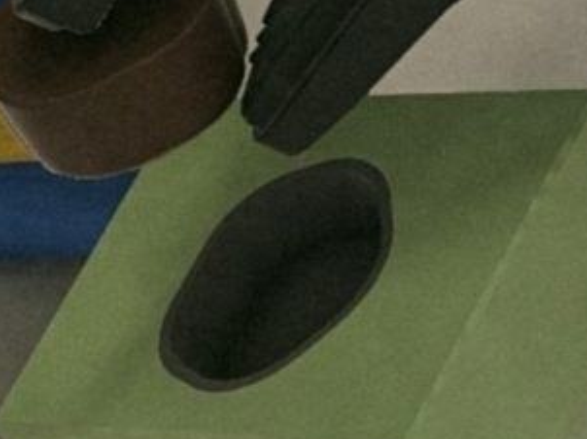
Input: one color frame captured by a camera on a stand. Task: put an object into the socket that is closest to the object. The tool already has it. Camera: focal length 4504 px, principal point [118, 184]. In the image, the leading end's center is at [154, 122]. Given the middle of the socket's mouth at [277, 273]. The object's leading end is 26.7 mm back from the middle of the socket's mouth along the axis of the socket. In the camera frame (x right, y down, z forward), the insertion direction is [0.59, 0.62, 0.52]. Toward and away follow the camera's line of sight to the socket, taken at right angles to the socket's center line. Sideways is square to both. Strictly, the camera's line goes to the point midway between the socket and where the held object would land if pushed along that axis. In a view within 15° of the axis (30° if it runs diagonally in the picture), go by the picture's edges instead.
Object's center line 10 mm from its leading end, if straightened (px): [97, 60]
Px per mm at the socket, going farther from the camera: 5.1
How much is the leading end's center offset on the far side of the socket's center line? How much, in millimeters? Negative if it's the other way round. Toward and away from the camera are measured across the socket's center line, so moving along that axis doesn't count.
-4.0
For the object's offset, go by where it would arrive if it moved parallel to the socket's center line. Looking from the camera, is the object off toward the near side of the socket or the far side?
Near side
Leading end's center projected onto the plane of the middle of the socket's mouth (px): [300, 279]
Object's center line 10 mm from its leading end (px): [115, 50]
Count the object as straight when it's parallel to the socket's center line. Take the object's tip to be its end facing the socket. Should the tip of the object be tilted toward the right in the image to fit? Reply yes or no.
yes
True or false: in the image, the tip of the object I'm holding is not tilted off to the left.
False
